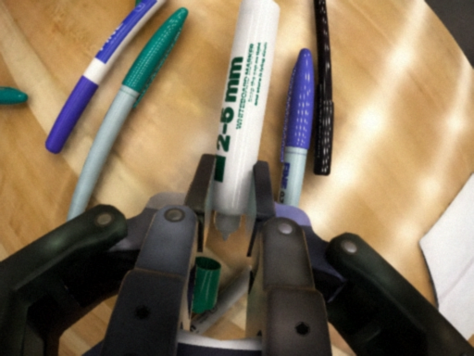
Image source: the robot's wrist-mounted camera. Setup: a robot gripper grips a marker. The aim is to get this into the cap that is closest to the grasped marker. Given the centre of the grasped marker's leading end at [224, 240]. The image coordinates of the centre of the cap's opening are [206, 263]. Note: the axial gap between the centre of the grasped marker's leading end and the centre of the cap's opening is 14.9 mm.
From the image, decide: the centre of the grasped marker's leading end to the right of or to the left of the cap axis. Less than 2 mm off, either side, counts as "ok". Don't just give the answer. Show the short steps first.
Leading end at [224, 240], cap at [206, 263]
Gap along the axis ≈ 14.9 mm
Pushed straight in, it lands at [217, 269]
Its miss has a component of 12.4 px to the right
Scale that way ≈ 2.09 px/mm
Offset = 12.4 / 2.09 = 5.9 mm
=> right
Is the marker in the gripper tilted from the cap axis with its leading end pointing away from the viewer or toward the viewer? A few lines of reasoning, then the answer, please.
If it were straight, the marker would be seen about 71° from end-on
It's seen about 64° from end-on
Its back end leans 71 - 64 = 7° toward the viewer, so its leading end points away from the viewer
=> away
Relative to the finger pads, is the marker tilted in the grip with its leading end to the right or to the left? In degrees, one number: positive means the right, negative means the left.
-1
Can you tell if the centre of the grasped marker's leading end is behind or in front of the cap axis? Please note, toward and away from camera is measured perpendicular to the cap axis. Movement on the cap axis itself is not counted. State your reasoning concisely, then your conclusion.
Leading end at [224, 240], cap at [206, 263]
Gap along the axis ≈ 14.9 mm
Pushed straight in, it lands at [217, 269]
Its miss has a component of 2.8 px toward the viewer
Scale that way ≈ 0.88 px/mm
Offset = 2.8 / 0.88 = 3.2 mm
=> in front
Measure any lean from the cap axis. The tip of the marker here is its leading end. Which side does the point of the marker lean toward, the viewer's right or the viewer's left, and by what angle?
The viewer's right, 5°
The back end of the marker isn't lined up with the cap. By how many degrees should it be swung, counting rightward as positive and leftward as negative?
+5°
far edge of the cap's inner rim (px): [207, 257]
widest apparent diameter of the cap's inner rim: 29 px
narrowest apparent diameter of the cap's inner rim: 12 px
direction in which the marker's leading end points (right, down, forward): [-0.15, 0.97, 0.19]
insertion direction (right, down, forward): [-0.24, 0.97, 0.06]
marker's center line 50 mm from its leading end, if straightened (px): [252, 132]
